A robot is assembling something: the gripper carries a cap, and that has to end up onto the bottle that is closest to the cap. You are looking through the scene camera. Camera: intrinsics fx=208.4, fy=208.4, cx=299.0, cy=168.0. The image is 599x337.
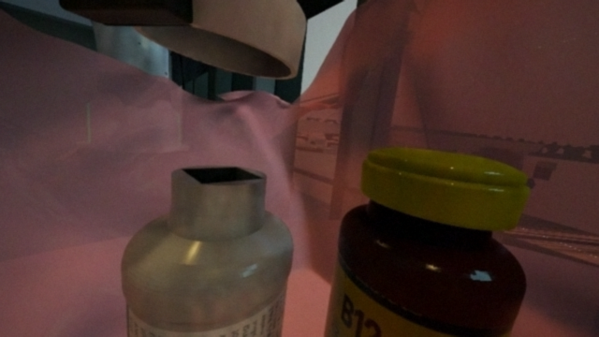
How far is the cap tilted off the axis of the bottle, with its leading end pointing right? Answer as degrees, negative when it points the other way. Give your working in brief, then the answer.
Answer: Leading end at (225, 57)
10 mm back along its center line: (230, 15)
If it were straight, that would be at (227, 15)
The difference has a component of 3.3 px right
At about 4.29 px/mm, that's 3.3 / 4.29 = 0.8 mm
Its rear end leans asin(0.8 / 10) = 5° that way, so its leading end points left
=> -5

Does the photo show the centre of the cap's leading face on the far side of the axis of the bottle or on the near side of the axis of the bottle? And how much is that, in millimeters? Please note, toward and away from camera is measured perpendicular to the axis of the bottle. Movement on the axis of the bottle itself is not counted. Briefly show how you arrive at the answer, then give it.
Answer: Leading end at (225, 57), bottle at (222, 173)
Gap along the axis ≈ 34.4 mm
Pushed straight on, it lands at (219, 182)
Its miss has a component of 9.1 px to the near side
Scale that way ≈ 0.75 px/mm
Offset = 9.1 / 0.75 = 12.1 mm
=> near side, 12.1 mm

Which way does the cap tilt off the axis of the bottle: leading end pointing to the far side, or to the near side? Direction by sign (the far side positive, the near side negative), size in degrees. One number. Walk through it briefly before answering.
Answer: Leading end at (225, 57)
10 mm back along its center line: (230, 15)
If it were straight, that would be at (227, 15)
The difference has a component of 1.3 px to the near side
At about 1.87 px/mm, that's 1.3 / 1.87 = 0.7 mm
Its rear end leans asin(0.7 / 10) = 4° that way, so its leading end points to the far side
=> +4
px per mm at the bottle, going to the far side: 0.6
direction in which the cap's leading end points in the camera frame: [-0.20, 0.96, 0.21]
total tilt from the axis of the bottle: 6°
